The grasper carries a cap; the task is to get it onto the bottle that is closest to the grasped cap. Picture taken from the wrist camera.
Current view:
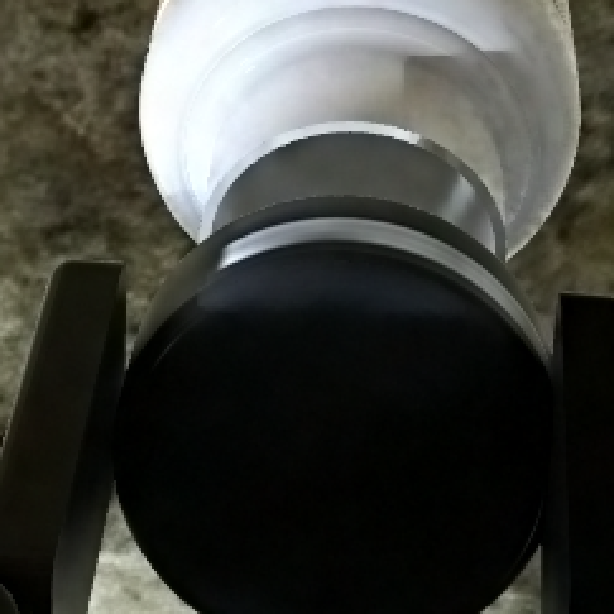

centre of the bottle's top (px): (352, 251)
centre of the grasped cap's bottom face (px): (342, 388)
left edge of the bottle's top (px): (196, 242)
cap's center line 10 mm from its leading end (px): (338, 444)
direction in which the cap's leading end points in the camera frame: [0.01, -0.24, 0.97]
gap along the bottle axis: 16 mm
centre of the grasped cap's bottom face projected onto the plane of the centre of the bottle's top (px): (348, 279)
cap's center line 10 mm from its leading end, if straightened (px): (337, 464)
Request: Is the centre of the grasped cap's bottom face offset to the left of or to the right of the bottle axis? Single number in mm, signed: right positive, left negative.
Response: 0
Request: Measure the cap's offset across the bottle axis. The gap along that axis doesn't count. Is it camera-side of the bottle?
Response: No.
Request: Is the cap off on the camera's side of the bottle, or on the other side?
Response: the other side
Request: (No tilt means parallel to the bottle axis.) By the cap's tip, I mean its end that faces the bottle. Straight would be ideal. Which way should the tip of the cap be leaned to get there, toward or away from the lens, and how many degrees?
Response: Toward the lens, 12°
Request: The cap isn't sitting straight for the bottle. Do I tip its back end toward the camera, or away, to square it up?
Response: Away
